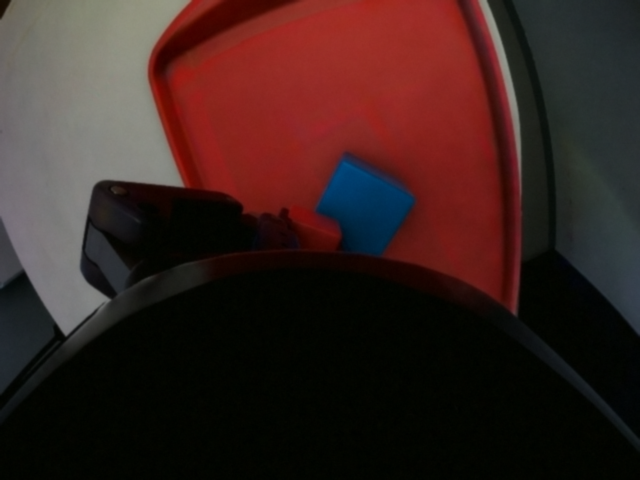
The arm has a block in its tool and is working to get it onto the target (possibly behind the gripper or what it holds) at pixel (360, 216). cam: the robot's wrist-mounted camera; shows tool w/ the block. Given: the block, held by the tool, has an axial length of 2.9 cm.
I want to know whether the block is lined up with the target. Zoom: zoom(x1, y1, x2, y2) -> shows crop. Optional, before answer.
zoom(170, 100, 490, 420)
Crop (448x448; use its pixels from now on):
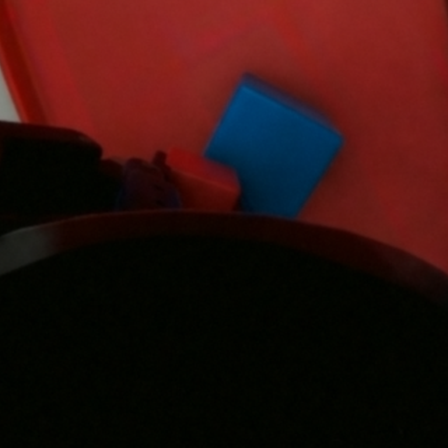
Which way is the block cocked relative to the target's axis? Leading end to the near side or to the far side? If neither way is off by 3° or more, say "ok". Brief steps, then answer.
Leading end at x=192, y=187
20 mm back along its center line: x=190, y=203
If it were straight, that would be at x=184, y=208
The difference has a component of 5.1 px to the near side
At about 2.33 px/mm, that's 5.1 / 2.33 = 2.2 mm
Its rear end leans asin(2.2 / 20) = 6° that way, so its leading end points to the far side
So: Far side
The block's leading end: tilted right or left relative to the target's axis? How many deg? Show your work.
Leading end at x=192, y=187
20 mm back along its center line: x=190, y=203
If it were straight, that would be at x=184, y=208
The difference has a component of 5.7 px right
At about 2.61 px/mm, that's 5.7 / 2.61 = 2.2 mm
Its rear end leans asin(2.2 / 20) = 6° that way, so its leading end points left
So: 6° left
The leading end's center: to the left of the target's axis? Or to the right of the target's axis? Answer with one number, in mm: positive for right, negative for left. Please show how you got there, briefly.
Leading end at x=192, y=187, target at x=266, y=162
Gap along the axis ≈ 4.7 mm
Pushed straight on, it lands at x=194, y=183
Its miss has a component of 67.6 px left
Scale that way ≈ 2.32 px/mm
Offset = 67.6 / 2.32 = 29.1 mm
So: -29.1
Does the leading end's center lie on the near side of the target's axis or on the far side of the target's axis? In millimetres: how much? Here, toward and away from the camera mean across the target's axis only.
15.8 mm to the far side
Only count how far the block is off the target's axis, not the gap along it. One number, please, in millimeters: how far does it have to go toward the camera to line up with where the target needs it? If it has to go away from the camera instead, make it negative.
+15.8 mm
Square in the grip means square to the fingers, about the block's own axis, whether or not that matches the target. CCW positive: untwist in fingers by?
-8°
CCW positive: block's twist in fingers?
+8°
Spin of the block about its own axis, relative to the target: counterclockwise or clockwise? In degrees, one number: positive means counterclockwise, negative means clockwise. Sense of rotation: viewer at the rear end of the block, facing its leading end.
5
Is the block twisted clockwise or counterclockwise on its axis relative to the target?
Counterclockwise
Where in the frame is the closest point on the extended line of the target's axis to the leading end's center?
x=266, y=166
